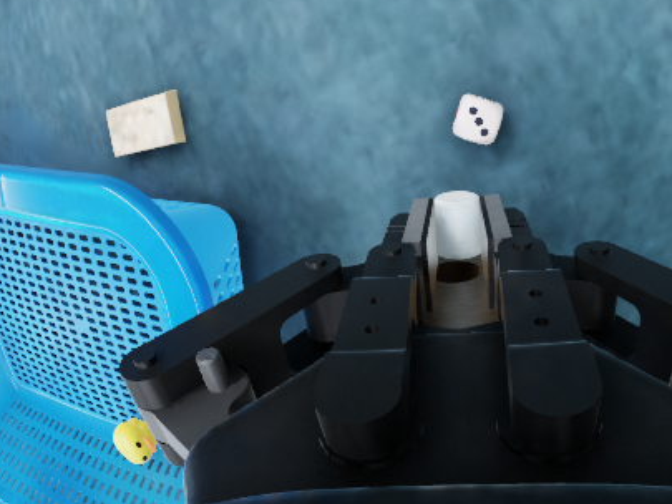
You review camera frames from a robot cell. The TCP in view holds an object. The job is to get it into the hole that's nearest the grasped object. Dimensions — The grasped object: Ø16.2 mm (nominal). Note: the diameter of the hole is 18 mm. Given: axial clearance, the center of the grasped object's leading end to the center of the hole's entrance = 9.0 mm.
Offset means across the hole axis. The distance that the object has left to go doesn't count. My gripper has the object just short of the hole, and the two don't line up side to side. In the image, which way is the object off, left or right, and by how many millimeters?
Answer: Right, 1.9 mm

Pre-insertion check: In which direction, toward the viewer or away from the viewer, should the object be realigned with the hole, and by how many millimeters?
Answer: Away from the viewer, 2.2 mm

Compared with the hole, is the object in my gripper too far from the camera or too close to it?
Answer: It's too close to the camera.
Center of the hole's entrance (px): (454, 271)
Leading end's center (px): (459, 249)
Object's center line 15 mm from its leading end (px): (457, 207)
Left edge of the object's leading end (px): (435, 250)
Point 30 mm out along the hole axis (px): (450, 188)
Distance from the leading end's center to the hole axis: 2.9 mm
